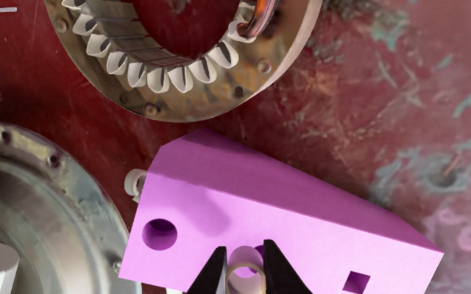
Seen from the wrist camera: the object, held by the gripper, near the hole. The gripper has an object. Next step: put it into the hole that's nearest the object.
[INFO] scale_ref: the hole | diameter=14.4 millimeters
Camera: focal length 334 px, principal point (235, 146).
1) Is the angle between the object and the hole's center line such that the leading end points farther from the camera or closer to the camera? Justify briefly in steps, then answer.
If it were straight, the object would be seen about 34° from end-on
It's seen about 14° from end-on
Its back end leans 34 - 14 = 20° closer to the camera, so its leading end points farther from the camera
=> Farther
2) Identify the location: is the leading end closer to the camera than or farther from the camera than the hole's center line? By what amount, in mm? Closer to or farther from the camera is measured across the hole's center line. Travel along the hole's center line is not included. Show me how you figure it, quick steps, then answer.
Leading end at (245, 263), hole at (262, 260)
Gap along the axis ≈ 13.4 mm
Pushed straight in, it lands at (241, 244)
Its miss has a component of 20.1 px closer to the camera
Scale that way ≈ 2.08 px/mm
Offset = 20.1 / 2.08 = 9.7 mm
=> 9.7 mm closer
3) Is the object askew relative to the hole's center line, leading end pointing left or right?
Right
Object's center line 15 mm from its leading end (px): (245, 274)
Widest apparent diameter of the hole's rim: 34 px
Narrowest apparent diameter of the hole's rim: 29 px
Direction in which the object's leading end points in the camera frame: [0.03, 0.09, 1.00]
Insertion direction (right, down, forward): [-0.09, -0.24, 0.97]
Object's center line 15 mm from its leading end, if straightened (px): (250, 288)
